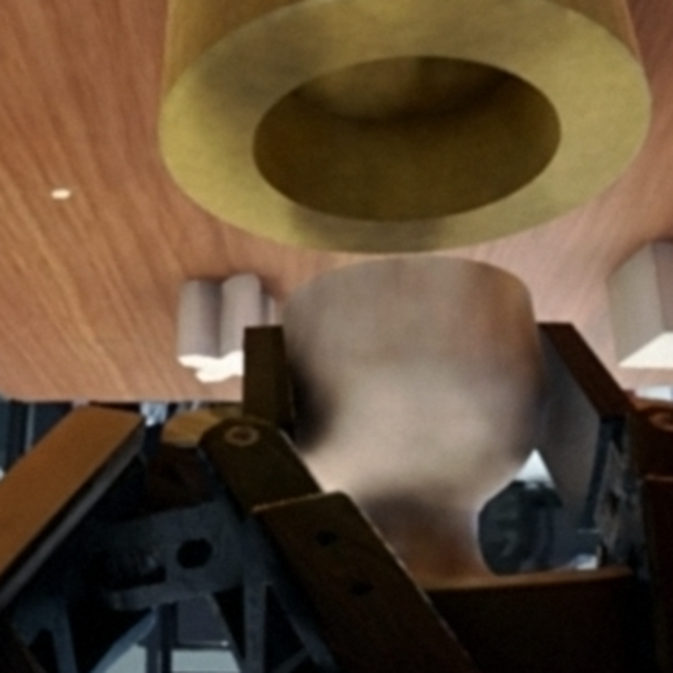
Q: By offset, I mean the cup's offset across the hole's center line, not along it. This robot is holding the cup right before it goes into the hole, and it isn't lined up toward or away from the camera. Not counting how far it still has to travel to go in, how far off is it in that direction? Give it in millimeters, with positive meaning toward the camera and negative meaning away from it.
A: -27.7 mm
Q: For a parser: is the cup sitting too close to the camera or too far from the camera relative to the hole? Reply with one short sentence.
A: It is too far from the camera.
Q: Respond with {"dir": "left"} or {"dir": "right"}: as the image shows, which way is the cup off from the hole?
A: {"dir": "left"}
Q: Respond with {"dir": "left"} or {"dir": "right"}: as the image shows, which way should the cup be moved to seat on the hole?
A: {"dir": "right"}
